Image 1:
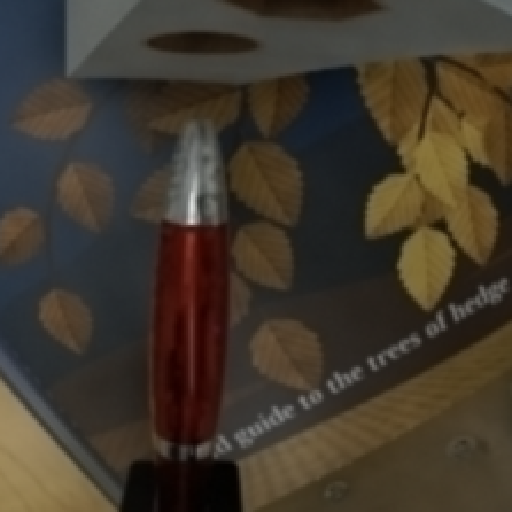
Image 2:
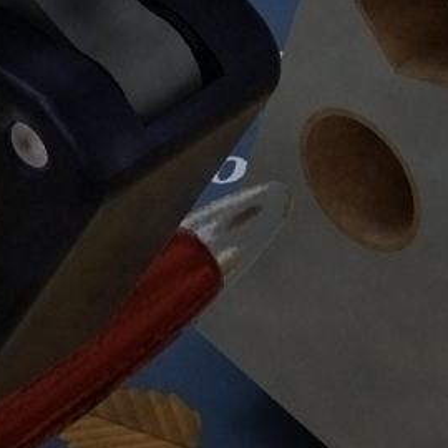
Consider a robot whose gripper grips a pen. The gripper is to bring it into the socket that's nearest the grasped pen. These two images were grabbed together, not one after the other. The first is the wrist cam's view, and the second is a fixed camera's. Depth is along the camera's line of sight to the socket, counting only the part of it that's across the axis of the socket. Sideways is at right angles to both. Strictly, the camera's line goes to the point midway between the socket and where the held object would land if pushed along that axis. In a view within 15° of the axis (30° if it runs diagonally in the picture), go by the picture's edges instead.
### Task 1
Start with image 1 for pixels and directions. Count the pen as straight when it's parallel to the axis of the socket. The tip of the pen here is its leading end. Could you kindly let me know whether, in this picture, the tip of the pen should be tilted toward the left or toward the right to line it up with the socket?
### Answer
The tip should be tilted toward the left.
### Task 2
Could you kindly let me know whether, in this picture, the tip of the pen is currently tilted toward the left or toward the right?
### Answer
The tip is tilted toward the right.
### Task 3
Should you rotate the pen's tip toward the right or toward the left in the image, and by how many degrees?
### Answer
Toward the left, 2°
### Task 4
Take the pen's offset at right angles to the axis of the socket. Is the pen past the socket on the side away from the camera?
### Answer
No
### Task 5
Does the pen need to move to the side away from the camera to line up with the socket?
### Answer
Yes
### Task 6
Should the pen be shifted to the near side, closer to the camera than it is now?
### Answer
No
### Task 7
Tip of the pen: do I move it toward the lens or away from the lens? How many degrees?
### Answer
Away from the lens, 5°
